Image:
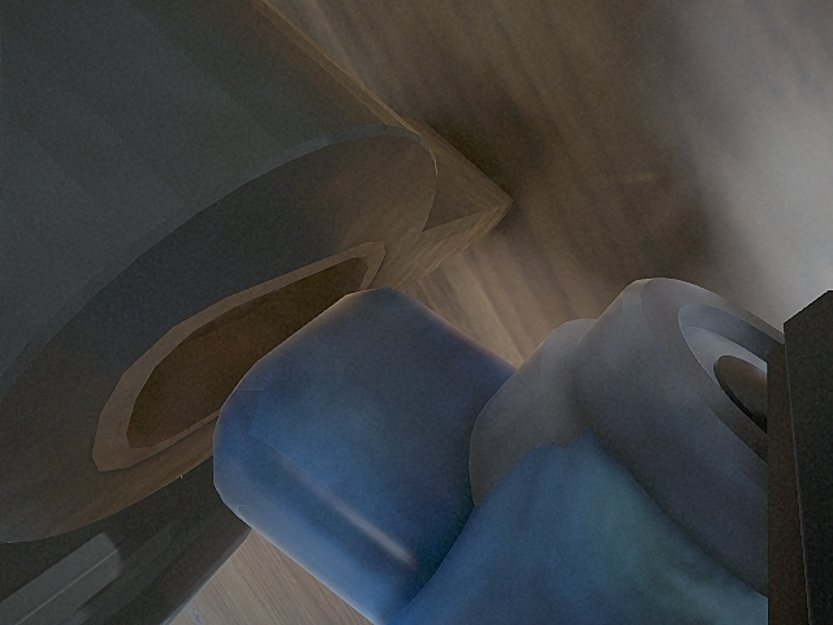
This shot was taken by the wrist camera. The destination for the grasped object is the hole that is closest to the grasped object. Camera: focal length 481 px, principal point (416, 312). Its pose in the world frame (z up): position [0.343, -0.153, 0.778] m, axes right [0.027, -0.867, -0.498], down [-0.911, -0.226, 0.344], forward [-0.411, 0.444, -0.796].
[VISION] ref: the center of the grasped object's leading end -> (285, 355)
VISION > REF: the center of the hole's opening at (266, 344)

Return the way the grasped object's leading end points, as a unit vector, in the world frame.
[0.44, 0.89, 0.12]
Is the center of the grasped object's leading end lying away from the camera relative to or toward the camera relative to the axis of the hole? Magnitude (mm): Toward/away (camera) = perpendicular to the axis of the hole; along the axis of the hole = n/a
toward, 3 mm
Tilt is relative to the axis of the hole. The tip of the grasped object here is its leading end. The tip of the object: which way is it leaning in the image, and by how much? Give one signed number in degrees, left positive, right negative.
9°
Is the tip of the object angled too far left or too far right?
Too far left
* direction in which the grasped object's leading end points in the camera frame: [-0.82, -0.56, 0.12]
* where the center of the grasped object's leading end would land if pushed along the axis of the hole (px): (266, 335)
